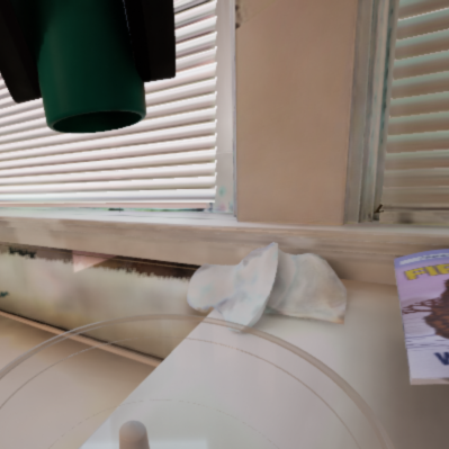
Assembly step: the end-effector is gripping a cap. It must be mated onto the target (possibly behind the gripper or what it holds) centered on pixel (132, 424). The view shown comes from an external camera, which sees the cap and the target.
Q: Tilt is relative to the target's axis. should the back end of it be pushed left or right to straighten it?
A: right

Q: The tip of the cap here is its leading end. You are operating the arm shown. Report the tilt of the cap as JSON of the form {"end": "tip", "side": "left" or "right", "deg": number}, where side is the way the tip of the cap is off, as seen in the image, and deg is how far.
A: {"end": "tip", "side": "right", "deg": 2}

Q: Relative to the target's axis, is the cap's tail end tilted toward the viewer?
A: No

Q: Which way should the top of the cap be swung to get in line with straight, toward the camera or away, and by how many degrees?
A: Toward the camera, 7°

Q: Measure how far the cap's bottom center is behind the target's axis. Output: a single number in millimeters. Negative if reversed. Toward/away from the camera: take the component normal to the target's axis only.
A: 4

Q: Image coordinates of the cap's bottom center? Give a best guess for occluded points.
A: (98, 123)

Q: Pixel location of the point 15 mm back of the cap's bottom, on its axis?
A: (87, 37)

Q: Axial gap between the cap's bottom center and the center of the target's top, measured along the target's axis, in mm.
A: 62 mm

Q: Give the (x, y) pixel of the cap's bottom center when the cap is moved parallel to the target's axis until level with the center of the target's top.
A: (127, 412)
